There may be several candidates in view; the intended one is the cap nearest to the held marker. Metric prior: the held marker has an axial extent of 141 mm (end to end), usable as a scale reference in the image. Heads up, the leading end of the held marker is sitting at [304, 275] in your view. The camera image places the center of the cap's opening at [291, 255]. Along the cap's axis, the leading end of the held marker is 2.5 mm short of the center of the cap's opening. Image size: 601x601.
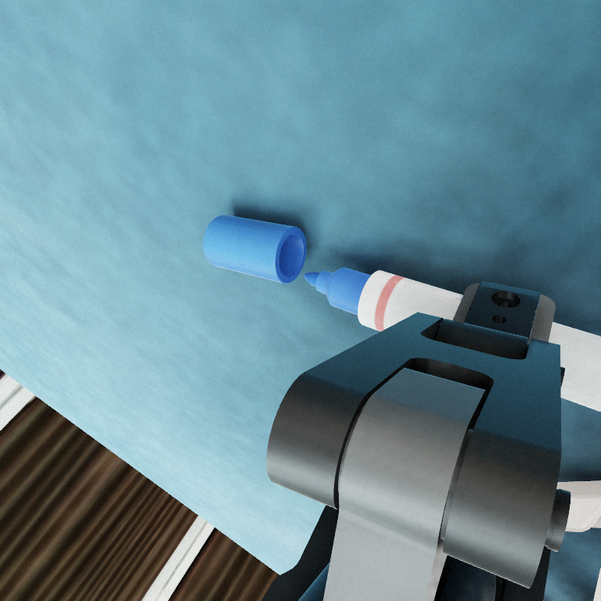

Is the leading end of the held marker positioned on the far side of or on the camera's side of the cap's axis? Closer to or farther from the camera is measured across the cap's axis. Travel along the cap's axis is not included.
Far side
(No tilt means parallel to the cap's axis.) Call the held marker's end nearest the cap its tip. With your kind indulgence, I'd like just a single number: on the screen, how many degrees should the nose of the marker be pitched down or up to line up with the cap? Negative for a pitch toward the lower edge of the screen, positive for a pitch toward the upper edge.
-5°
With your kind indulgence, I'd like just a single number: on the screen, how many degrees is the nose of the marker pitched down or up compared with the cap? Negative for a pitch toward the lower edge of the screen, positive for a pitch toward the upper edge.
+5°
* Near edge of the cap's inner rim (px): [280, 252]
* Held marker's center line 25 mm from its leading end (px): [370, 297]
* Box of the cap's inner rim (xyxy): [279, 234, 303, 276]
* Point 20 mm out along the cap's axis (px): [345, 267]
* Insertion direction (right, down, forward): [-0.84, -0.22, 0.50]
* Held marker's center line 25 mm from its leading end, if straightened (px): [372, 291]
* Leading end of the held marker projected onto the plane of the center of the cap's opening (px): [298, 274]
